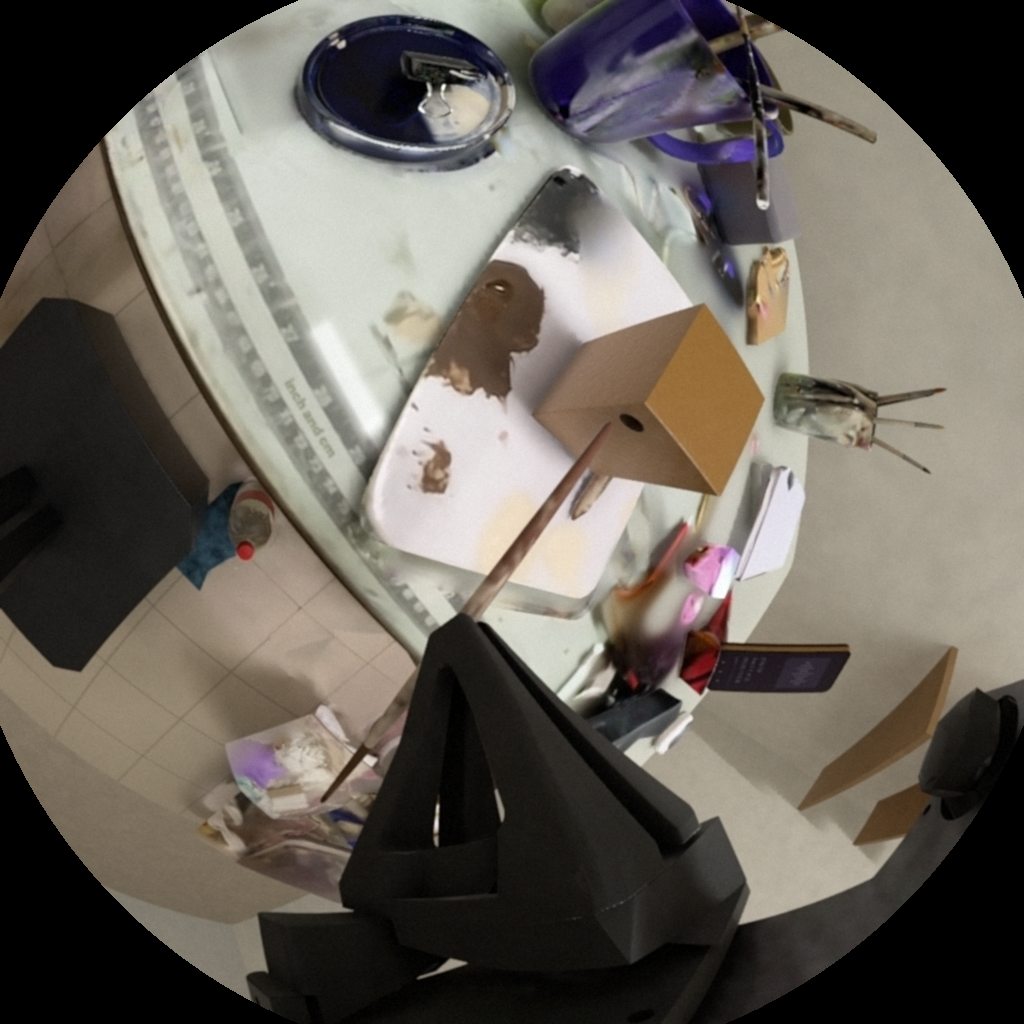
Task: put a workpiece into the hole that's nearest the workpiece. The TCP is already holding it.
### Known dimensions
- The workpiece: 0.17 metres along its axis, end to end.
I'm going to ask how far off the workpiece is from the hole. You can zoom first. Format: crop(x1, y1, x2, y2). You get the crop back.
crop(550, 340, 680, 470)
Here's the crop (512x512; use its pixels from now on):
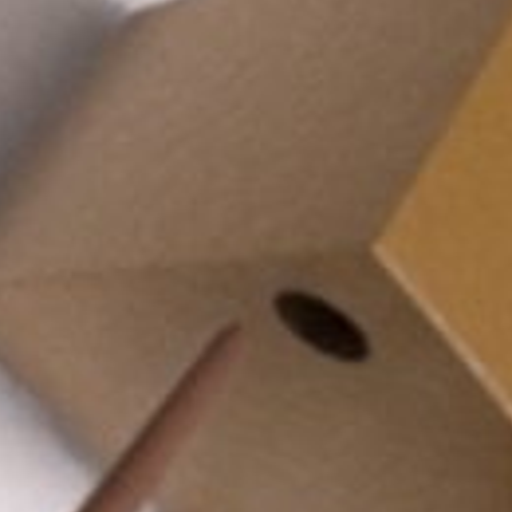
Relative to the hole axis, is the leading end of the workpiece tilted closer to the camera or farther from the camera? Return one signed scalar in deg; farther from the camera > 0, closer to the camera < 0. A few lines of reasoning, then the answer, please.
If it were straight, the workpiece would be seen about 66° from end-on
It's seen about 69° from end-on
Its back end leans 69 - 66 = 3° farther from the camera, so its leading end points closer to the camera
Answer: -3
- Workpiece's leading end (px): [241, 327]
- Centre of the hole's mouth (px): [321, 327]
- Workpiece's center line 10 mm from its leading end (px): [167, 430]
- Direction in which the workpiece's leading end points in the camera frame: [0.60, -0.80, 0.03]
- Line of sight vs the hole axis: 65°
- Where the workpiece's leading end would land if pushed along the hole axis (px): [265, 289]
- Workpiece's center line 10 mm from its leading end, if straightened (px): [173, 432]
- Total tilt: 3°
